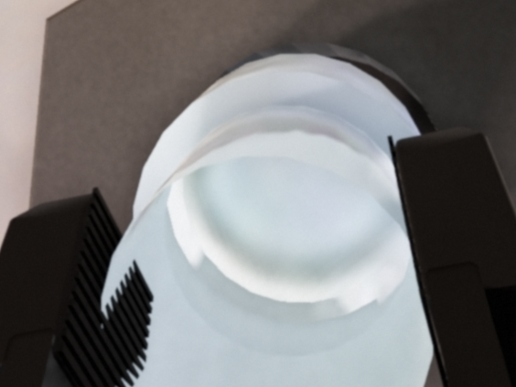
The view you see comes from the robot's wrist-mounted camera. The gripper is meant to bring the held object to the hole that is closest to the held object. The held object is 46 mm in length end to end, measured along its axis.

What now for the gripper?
Swing the held object's tail end 6 degrees left and 16 degrees up in the image, pivoting on its leading end. Then slide it straight in.
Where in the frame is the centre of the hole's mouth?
(302, 186)
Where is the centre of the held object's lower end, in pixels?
(297, 184)
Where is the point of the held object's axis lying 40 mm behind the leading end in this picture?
(267, 305)
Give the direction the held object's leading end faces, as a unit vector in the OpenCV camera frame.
[0.13, -0.04, 0.99]
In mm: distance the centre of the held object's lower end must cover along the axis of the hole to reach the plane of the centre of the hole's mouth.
Hard to tell from nearly end-on: roughly 1 to 15 mm. A side view would help.
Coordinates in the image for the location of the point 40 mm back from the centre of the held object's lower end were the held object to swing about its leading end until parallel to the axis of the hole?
(221, 187)
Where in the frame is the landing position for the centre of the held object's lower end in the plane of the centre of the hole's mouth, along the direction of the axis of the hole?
(303, 184)
